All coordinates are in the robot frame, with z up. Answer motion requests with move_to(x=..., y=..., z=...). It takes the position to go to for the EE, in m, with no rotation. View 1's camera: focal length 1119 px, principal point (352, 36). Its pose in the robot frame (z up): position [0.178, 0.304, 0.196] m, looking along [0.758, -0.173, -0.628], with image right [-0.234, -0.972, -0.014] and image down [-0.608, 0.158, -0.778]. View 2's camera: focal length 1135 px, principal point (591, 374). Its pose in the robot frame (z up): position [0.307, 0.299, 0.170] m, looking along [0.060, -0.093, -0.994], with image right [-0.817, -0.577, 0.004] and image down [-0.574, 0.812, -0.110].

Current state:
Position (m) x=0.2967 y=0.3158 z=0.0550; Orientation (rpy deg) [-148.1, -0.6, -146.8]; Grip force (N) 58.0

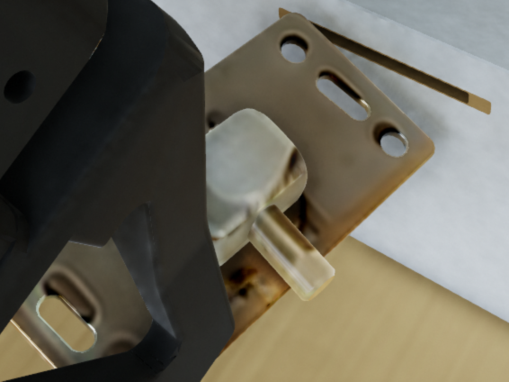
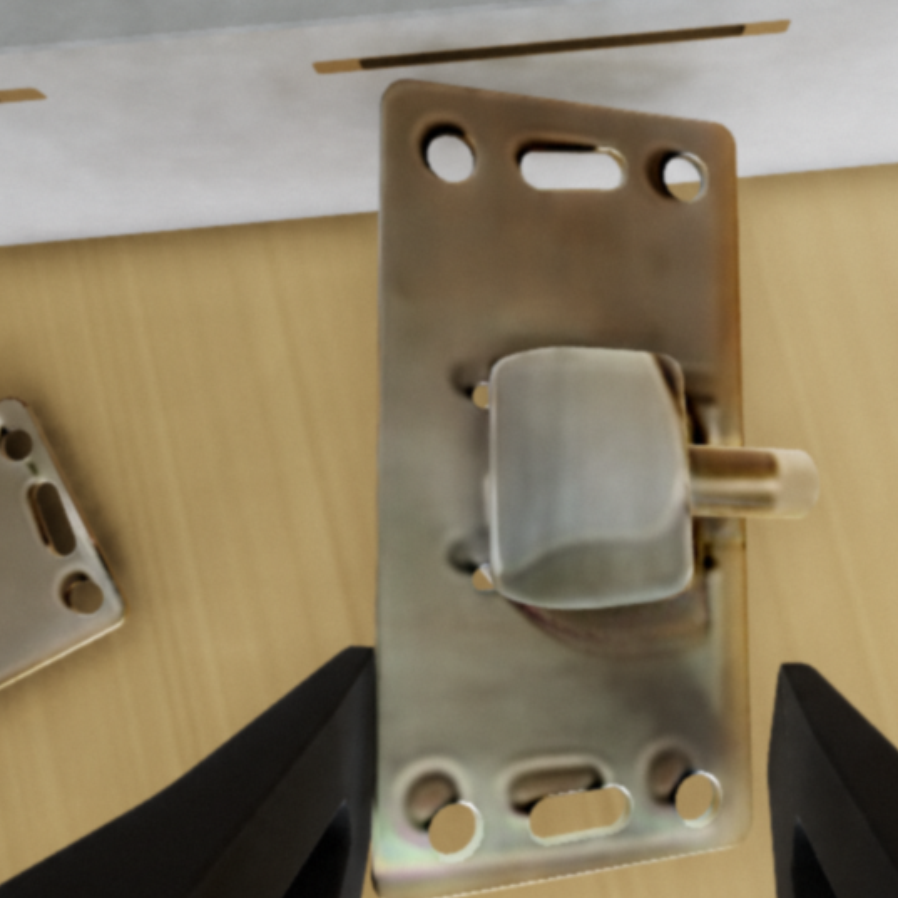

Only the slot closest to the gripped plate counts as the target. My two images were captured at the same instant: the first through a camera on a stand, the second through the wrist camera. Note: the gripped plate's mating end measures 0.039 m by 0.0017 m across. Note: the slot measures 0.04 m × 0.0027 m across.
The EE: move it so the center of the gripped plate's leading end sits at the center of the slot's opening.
move_to(x=0.3011, y=0.3120, z=0.0550)
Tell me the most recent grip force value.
58.0 N
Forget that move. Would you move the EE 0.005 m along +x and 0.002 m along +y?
move_to(x=0.3017, y=0.3178, z=0.0550)
